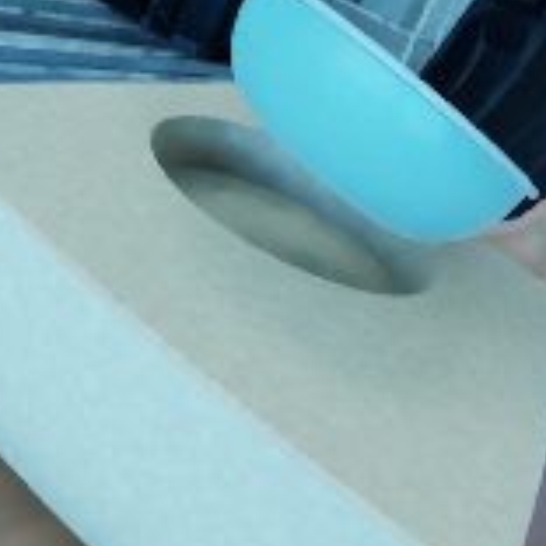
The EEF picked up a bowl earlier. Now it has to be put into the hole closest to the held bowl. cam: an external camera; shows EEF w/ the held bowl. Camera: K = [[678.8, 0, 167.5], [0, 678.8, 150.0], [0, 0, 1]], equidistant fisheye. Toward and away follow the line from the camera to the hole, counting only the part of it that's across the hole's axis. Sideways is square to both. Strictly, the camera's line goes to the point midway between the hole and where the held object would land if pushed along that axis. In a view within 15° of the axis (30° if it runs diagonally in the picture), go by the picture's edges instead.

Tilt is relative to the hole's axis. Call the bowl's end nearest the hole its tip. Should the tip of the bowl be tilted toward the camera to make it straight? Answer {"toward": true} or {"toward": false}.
{"toward": false}

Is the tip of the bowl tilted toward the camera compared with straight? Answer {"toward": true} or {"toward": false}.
{"toward": true}

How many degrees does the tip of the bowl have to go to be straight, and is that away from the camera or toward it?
8°, away from the camera

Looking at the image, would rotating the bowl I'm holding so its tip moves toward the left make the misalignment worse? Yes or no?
Yes

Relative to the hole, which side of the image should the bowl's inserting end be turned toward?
Right

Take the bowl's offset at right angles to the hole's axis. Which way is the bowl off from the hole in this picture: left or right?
right
